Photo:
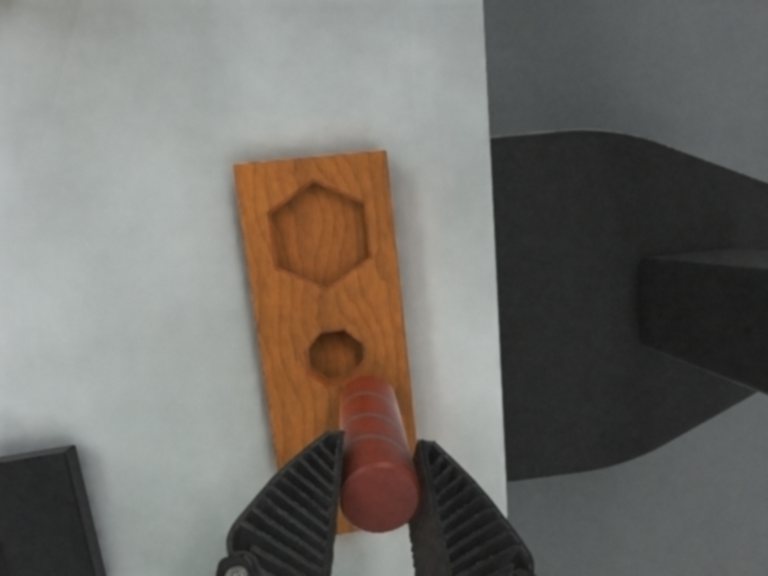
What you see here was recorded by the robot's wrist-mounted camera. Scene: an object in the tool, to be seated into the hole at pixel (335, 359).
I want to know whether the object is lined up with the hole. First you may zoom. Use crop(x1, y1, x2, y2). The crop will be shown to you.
crop(240, 230, 550, 540)
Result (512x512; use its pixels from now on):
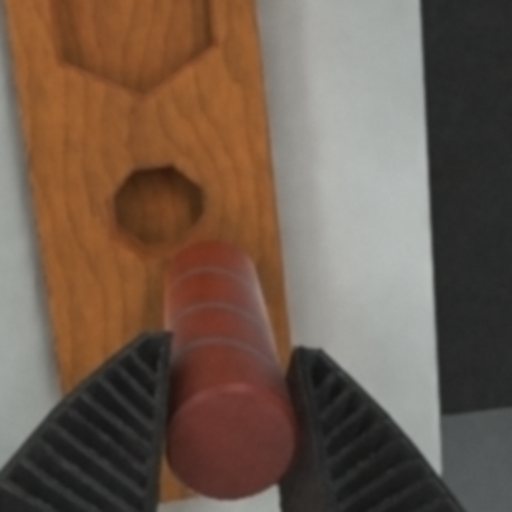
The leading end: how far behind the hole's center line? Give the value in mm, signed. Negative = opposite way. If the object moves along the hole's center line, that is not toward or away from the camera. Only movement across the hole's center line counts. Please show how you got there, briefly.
Leading end at (210, 281), hole at (158, 213)
Gap along the axis ≈ 12.6 mm
Pushed straight in, it lands at (208, 264)
Its miss has a component of 54.5 px away from the viewer
Scale that way ≈ 3.5 px/mm
Offset = 54.5 / 3.5 = 15.6 mm
Answer: 15.6
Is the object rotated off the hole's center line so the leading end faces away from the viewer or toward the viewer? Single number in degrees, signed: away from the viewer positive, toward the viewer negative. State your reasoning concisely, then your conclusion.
Leading end at (210, 281)
50 mm back along its center line: (226, 398)
If it were straight, that would be at (225, 375)
The difference has a component of 23.8 px away from the viewer
At about 4.84 px/mm, that's 23.8 / 4.84 = 4.9 mm
Its rear end leans asin(4.9 / 50) = 6° that way, so its leading end points toward the viewer
Answer: -6
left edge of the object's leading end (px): (164, 284)
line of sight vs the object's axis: 27°
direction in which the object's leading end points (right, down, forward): [-0.10, -0.21, 0.97]
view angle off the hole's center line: 16°
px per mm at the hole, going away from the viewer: 3.5
